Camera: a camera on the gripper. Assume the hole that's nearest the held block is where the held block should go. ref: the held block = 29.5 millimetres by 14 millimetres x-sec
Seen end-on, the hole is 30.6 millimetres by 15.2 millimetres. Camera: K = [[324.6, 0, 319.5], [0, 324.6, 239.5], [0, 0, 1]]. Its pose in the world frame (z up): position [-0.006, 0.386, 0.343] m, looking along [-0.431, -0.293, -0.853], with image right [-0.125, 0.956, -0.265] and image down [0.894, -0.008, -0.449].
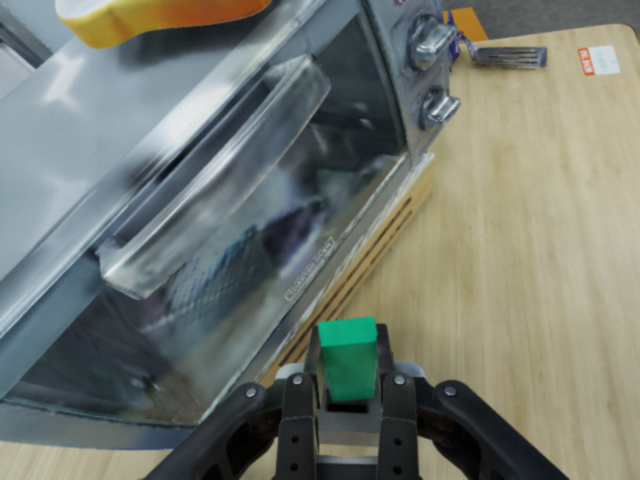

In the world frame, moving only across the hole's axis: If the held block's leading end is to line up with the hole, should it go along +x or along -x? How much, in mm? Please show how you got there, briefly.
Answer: Move right ≈ -3.3 mm, along [-0.08, 0.98, -0.19]
Move to the far side ≈ -6.9 mm, along [-0.96, -0.13, -0.25]
x: -3.3 × -0.08 + -6.9 × -0.96 = 6.9 mm
Final answer: +x, 6.9 mm
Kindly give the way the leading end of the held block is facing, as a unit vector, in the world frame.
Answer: [0.27, -0.13, -0.95]
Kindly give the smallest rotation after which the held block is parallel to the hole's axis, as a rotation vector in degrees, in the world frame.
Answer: [-2, 0, 0]
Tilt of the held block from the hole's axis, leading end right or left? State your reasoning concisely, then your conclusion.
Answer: Leading end at (351, 389)
50 mm back along its center line: (349, 362)
If it were straight, that would be at (352, 362)
The difference has a component of 2.4 px left
At about 1.69 px/mm, that's 2.4 / 1.69 = 1.4 mm
Its back end leans asin(1.4 / 50) = 2° that way, so its leading end points right
Final answer: Right
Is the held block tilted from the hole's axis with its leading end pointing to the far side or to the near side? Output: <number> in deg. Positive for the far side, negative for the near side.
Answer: 0
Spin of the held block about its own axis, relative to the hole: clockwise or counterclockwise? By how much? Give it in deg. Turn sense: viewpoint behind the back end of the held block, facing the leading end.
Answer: Counterclockwise, 7°
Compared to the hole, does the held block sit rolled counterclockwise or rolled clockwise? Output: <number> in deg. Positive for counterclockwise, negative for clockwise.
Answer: 7
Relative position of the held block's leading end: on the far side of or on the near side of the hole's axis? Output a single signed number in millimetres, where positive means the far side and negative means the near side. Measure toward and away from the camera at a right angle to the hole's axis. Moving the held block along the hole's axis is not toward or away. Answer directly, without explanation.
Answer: 6.9
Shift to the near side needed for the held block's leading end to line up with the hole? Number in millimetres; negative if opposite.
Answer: 6.9
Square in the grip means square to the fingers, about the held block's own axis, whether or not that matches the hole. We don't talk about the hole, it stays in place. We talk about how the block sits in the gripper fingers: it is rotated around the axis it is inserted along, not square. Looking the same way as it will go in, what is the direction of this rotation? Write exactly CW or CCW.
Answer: CCW
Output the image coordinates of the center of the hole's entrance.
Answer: (346, 400)
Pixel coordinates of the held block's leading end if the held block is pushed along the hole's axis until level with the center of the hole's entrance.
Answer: (351, 390)
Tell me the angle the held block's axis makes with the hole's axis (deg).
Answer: 2°
